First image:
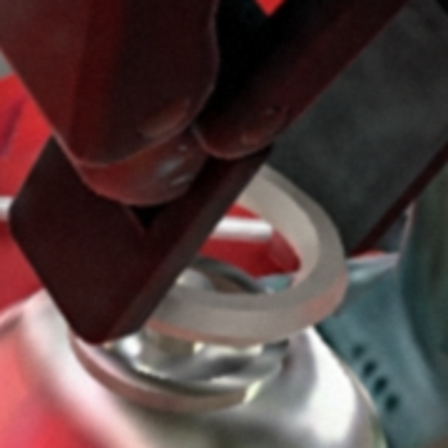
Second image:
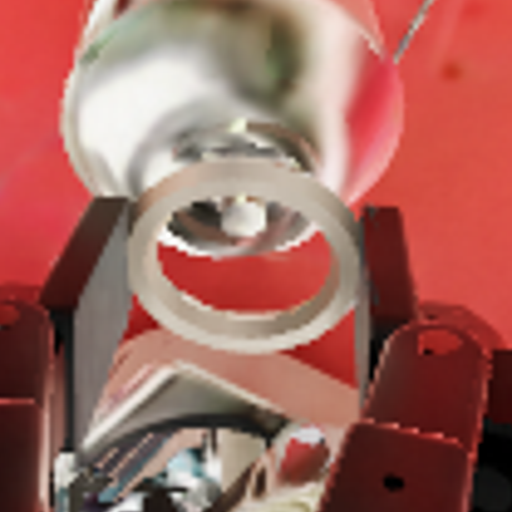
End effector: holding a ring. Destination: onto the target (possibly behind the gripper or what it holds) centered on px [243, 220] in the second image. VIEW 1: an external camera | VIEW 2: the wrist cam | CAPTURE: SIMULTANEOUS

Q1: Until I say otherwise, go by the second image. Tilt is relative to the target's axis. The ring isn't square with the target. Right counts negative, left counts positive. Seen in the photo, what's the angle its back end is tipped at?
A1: 8°
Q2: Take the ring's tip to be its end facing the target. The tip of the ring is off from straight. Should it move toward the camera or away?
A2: toward
